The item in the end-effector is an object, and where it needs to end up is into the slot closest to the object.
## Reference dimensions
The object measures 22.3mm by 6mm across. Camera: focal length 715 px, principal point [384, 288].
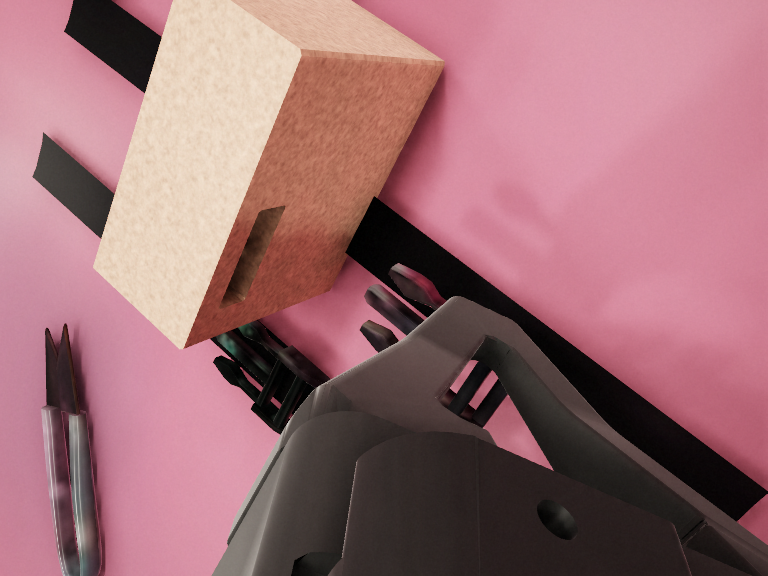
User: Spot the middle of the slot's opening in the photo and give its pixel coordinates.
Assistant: [251, 258]
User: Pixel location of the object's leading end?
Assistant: [369, 290]
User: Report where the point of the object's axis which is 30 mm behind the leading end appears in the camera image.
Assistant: [480, 381]
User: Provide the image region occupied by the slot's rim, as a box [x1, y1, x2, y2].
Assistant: [217, 205, 286, 309]
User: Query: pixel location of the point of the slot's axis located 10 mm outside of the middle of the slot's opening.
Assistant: [287, 288]
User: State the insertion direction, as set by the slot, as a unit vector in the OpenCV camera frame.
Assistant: [-0.75, -0.60, 0.30]
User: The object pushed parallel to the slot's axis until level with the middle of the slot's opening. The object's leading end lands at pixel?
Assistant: [308, 240]
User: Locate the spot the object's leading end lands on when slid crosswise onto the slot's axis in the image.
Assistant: [317, 314]
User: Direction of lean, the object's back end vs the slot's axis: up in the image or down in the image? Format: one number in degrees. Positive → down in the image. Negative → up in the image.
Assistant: 0
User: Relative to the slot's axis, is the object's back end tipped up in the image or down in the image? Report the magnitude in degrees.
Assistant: 0°
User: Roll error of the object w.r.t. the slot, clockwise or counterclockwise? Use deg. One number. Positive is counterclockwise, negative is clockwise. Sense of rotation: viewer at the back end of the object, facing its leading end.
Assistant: 7
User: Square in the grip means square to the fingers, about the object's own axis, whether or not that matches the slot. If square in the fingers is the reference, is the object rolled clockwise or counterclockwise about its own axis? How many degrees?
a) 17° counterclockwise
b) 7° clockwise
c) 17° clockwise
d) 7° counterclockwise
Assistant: d
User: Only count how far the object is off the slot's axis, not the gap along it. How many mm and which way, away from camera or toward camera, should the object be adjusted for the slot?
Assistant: 15 mm toward the camera.
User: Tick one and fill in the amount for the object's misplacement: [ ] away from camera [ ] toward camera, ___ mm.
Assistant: Away from camera, 15 mm
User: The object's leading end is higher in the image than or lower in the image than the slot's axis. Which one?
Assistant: Higher
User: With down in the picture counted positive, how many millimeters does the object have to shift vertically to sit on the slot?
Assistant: 10 mm
